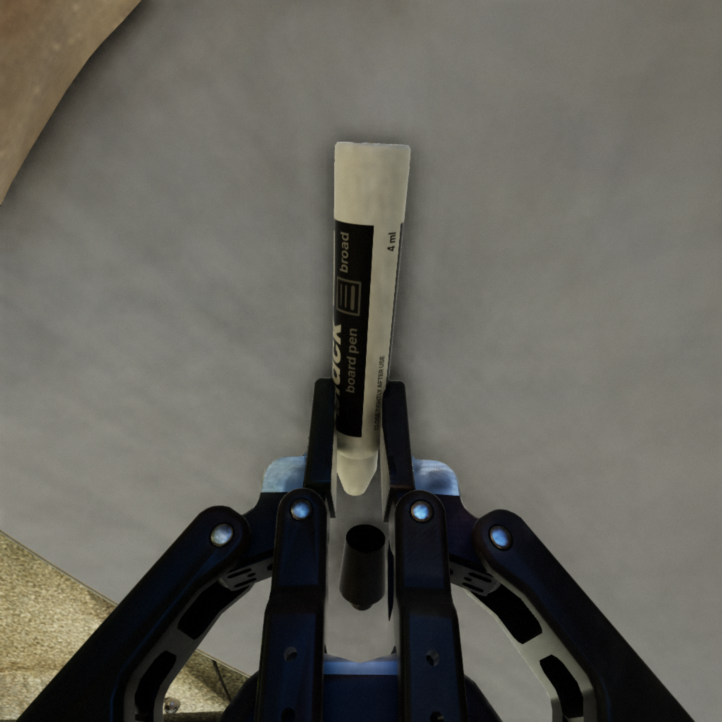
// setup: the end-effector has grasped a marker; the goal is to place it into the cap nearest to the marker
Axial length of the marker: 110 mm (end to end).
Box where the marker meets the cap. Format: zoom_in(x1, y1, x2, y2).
zoom_in(220, 340, 500, 620)
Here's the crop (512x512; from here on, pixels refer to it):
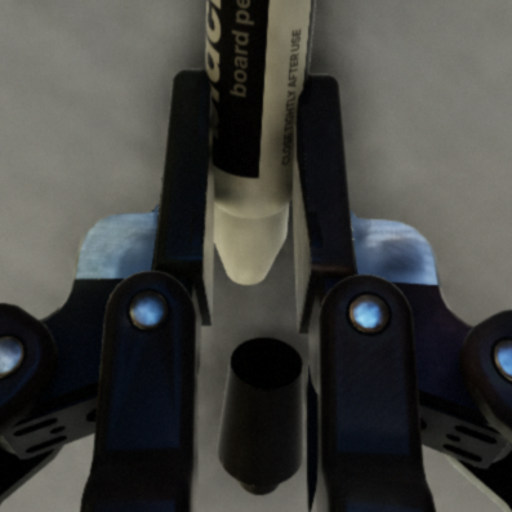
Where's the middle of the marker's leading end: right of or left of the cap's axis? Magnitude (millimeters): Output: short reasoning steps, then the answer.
Leading end at (246, 269), cap at (266, 363)
Gap along the axis ≈ 21.2 mm
Pushed straight in, it lands at (241, 357)
Its miss has a component of 24.7 px left
Scale that way ≈ 4.93 px/mm
Offset = 24.7 / 4.93 = 5.0 mm
So: 5.0 mm left
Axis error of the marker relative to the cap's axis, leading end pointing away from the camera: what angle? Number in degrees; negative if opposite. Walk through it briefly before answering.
If it were straight, the marker would be seen about 54° from end-on
It's seen about 47° from end-on
Its back end leans 54 - 47 = 7° towards the camera, so its leading end points away from the camera
So: 7
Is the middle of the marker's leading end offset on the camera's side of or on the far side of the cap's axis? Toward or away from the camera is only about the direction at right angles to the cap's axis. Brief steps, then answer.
Leading end at (246, 269), cap at (266, 363)
Gap along the axis ≈ 21.2 mm
Pushed straight in, it lands at (241, 357)
Its miss has a component of 4.5 px away from the camera
Scale that way ≈ 3.54 px/mm
Offset = 4.5 / 3.54 = 1.3 mm
So: far side
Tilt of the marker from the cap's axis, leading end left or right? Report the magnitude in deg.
0 degrees
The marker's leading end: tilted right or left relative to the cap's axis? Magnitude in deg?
0 degrees
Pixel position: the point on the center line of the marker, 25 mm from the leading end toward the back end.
(252, 164)
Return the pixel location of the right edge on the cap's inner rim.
(302, 366)
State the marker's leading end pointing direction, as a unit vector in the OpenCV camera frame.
[-0.05, 0.89, 0.46]
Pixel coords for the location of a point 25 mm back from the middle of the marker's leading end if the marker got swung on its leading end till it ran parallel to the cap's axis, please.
(252, 155)
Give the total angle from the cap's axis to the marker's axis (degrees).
7
